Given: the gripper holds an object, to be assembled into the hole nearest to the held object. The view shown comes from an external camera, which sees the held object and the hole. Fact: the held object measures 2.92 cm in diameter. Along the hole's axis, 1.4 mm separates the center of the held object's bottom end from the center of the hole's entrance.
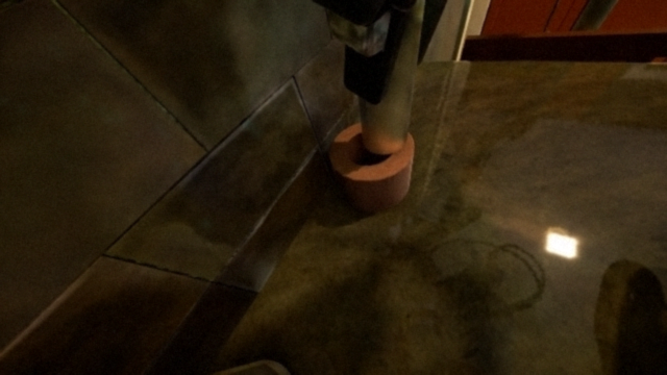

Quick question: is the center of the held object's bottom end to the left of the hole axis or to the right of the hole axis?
right
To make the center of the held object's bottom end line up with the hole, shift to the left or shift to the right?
left
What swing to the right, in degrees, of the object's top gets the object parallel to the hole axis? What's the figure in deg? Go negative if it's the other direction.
-2
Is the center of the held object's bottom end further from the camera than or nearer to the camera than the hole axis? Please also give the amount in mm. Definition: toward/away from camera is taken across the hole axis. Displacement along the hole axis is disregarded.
further, 4.0 mm
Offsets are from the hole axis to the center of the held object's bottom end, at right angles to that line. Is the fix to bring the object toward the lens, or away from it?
Toward the lens, 4.0 mm.
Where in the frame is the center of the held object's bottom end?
(384, 139)
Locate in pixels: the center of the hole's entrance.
(369, 146)
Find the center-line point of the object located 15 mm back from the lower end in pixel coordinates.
(384, 121)
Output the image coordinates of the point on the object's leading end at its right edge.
(406, 137)
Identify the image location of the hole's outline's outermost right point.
(394, 143)
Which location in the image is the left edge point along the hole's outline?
(345, 149)
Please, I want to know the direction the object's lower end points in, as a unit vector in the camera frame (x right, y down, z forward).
[0.21, 0.55, 0.81]
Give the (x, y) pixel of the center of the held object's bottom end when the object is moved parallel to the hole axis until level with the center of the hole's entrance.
(384, 141)
